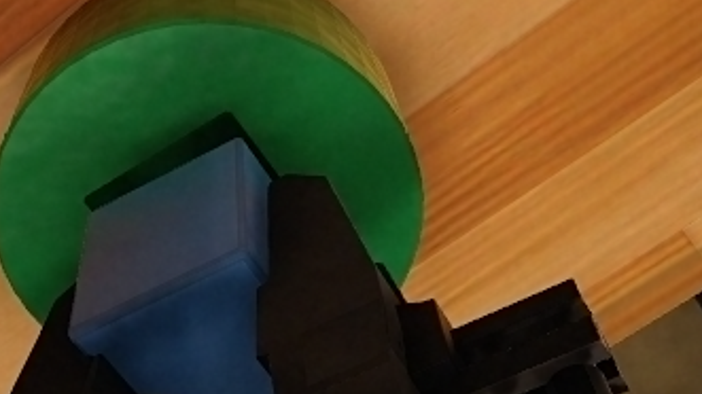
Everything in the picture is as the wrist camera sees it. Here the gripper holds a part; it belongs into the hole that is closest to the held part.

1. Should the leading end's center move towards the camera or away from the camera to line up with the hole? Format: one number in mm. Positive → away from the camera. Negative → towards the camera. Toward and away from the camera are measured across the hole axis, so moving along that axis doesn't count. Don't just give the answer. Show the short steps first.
Leading end at (212, 238), hole at (208, 222)
Gap along the axis ≈ 14.2 mm
Pushed straight in, it lands at (213, 194)
Its miss has a component of 28.4 px towards the camera
Scale that way ≈ 4.84 px/mm
Offset = 28.4 / 4.84 = 5.9 mm
Answer: 5.9
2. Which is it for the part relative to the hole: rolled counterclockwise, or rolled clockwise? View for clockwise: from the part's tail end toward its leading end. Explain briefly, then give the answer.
Across its leading end, its midline runs from (139, 274) to (288, 201)
Matched to the hole, that would run from (141, 277) to (286, 198)
So it's rolled about 3° clockwise
Answer: Clockwise
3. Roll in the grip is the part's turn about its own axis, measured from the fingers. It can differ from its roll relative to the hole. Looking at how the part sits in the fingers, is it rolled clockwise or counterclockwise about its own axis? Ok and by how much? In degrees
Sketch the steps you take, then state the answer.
Across its leading end, its midline runs from (139, 274) to (288, 201)
Square in the fingers, that would run from (139, 273) to (289, 201)
So it's rolled about 1° counterclockwise
Answer: Counterclockwise, 1°
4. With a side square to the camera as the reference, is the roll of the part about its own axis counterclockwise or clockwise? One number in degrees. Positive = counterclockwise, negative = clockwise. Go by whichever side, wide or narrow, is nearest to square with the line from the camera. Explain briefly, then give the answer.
Across its leading end, its midline runs from (139, 274) to (288, 201)
Square to the camera, that would run from (124, 239) to (299, 237)
So it's rolled about 31° counterclockwise
Answer: 31
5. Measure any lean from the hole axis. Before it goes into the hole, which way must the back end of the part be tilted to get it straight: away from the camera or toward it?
The back end must be tilted 5° toward the camera.
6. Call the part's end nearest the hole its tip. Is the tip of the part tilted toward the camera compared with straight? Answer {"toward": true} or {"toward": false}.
{"toward": true}
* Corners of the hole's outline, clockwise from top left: (81, 199), (228, 109), (331, 246), (189, 326)
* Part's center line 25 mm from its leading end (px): (212, 347)
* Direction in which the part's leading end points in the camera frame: [-0.04, -0.50, 0.87]
